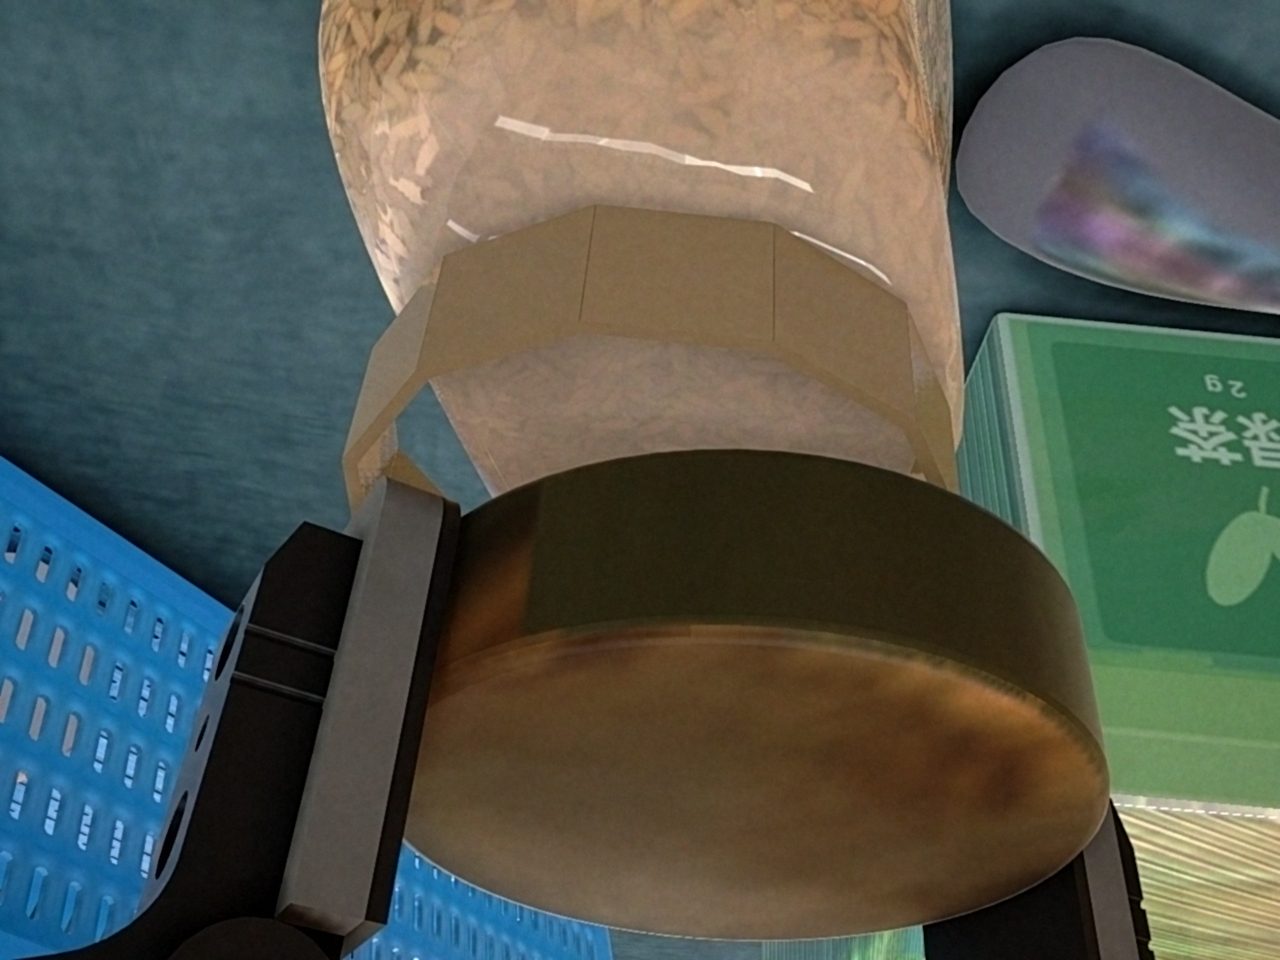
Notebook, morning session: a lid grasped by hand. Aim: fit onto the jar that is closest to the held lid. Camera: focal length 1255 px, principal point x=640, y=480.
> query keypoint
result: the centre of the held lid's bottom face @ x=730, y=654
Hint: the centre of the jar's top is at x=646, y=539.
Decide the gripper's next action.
Move the lid 8.8 mm left and 8.9 mm towards the camera. Then guide it straight on.
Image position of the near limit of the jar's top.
x=647, y=322
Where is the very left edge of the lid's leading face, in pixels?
x=400, y=638
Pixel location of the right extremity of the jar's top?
x=952, y=556
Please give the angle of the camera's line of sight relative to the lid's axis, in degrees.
60°
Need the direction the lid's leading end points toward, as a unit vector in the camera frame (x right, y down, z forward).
[0.06, -0.79, 0.62]
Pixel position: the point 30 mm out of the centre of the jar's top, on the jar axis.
x=622, y=838
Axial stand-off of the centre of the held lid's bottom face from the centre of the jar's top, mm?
7.0 mm
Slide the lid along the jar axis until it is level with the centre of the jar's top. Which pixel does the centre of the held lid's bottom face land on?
x=732, y=594
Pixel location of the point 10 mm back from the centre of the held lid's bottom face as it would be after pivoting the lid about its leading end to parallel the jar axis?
x=728, y=747
